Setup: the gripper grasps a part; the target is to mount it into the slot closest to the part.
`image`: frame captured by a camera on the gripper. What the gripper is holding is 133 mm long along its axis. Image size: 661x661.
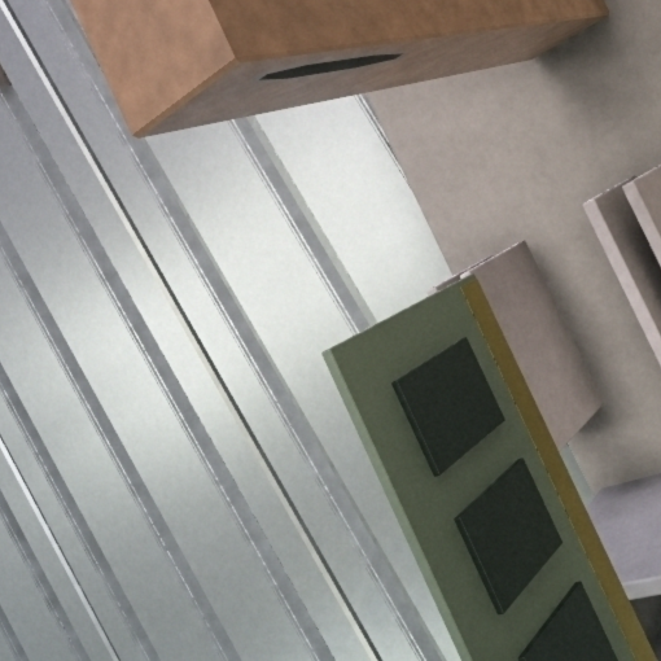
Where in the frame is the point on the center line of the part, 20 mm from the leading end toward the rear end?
(487, 483)
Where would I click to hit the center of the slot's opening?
(337, 65)
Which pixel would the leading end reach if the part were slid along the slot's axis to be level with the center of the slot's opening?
(286, 52)
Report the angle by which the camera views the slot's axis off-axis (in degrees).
77
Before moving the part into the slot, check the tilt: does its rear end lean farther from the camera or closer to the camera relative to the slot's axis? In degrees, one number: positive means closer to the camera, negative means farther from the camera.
+1
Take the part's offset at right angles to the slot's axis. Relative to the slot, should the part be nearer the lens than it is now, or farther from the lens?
Farther
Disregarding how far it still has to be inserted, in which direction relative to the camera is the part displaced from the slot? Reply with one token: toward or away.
toward
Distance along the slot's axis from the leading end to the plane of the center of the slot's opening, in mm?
30 mm
